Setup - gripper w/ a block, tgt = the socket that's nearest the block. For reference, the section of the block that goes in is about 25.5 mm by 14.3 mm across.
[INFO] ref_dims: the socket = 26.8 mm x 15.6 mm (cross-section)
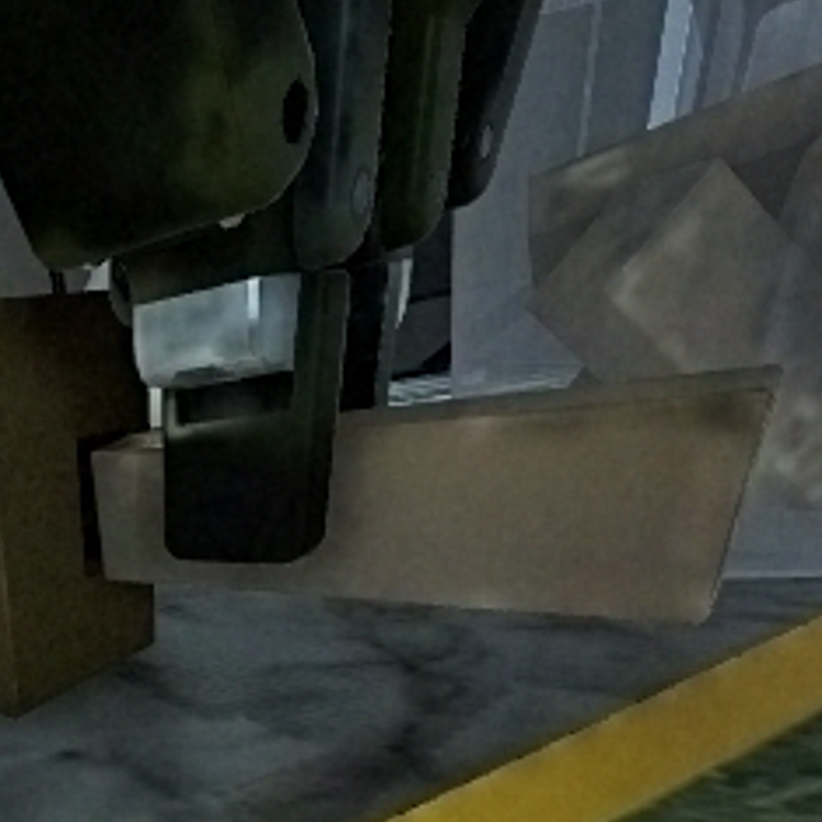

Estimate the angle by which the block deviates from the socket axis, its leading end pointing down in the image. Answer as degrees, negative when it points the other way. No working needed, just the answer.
0

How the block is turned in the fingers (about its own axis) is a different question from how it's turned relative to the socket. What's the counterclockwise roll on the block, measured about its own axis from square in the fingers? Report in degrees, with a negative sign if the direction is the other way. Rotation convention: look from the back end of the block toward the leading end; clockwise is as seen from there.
+6

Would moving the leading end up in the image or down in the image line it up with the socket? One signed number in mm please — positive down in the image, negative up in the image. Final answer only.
-0.8

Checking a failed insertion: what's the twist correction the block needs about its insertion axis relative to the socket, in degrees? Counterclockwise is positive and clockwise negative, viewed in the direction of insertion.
-7°

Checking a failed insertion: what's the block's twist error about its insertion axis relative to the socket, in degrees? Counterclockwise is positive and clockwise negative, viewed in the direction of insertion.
7°

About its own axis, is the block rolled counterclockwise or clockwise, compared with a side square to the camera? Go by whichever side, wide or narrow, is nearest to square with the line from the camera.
counterclockwise

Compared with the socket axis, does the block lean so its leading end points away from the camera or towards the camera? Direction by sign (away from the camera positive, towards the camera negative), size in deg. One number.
-1
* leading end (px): (117, 508)
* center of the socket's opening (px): (106, 504)
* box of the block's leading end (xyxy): [87, 430, 142, 583]
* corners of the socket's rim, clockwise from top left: (76, 439), (127, 426), (132, 561), (85, 581)
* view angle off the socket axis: 55 degrees
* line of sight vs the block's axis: 58 degrees
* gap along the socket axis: 1.5 mm
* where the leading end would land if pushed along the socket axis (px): (110, 508)
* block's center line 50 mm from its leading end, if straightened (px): (443, 499)
